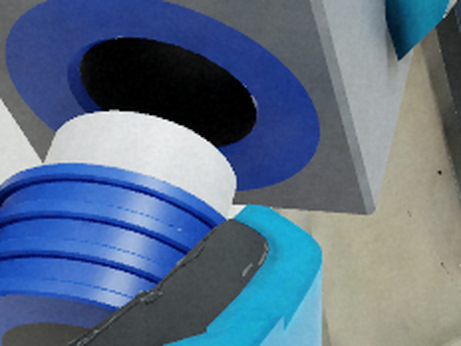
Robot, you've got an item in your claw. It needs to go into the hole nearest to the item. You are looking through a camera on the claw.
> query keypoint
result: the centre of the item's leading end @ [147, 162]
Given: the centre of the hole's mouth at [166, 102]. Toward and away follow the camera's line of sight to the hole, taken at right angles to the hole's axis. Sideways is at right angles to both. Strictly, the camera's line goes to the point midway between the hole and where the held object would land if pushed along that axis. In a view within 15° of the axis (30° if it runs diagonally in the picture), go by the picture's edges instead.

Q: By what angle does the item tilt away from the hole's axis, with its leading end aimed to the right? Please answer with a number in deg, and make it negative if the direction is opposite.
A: -1.8
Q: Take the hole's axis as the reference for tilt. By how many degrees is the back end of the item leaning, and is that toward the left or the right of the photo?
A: 1.8°, toward the right.
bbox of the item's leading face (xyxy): [55, 107, 237, 211]
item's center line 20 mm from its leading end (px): [115, 257]
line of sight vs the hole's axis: 55.8°
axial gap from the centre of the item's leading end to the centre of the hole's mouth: 0.0139 m
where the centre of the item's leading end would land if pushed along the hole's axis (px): [170, 104]
